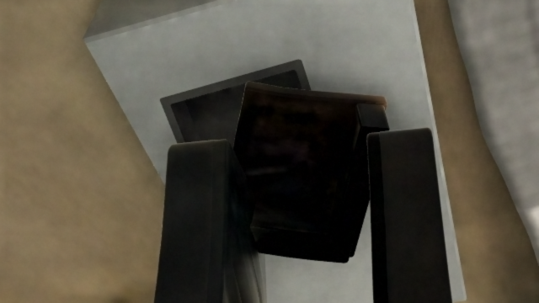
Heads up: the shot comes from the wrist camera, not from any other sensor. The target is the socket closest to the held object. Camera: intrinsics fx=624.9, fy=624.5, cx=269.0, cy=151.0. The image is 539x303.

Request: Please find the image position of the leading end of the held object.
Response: (300, 157)
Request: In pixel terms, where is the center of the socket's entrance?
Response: (253, 148)
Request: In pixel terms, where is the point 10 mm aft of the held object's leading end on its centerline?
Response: (299, 205)
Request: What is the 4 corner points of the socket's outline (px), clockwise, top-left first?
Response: (164, 103), (295, 69), (335, 188), (219, 213)
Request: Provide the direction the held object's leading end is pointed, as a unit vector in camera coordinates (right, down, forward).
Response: [0.05, -0.55, 0.83]
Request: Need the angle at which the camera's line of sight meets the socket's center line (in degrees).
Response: 39°
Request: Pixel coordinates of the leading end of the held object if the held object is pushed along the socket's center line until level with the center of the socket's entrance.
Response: (299, 117)
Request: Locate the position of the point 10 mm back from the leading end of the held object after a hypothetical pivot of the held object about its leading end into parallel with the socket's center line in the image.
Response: (302, 212)
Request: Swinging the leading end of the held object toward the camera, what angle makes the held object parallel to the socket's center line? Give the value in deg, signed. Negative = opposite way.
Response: 6
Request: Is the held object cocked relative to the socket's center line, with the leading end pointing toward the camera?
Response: no
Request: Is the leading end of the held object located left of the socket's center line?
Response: no
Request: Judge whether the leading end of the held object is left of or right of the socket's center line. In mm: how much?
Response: right, 6 mm
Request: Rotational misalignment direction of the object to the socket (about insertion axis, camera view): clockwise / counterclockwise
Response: clockwise
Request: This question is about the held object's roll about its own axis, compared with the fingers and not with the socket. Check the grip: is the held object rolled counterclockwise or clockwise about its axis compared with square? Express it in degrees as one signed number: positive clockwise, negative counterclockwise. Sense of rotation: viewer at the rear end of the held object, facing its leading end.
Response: 17
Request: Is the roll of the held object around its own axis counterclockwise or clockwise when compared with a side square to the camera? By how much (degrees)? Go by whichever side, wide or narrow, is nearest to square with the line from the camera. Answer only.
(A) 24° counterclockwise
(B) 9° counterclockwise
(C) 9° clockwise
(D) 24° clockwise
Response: C
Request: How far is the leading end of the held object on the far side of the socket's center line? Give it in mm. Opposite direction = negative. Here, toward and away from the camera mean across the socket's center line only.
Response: -6
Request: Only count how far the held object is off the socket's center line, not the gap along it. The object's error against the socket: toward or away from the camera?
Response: Toward
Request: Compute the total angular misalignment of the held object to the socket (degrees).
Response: 6°
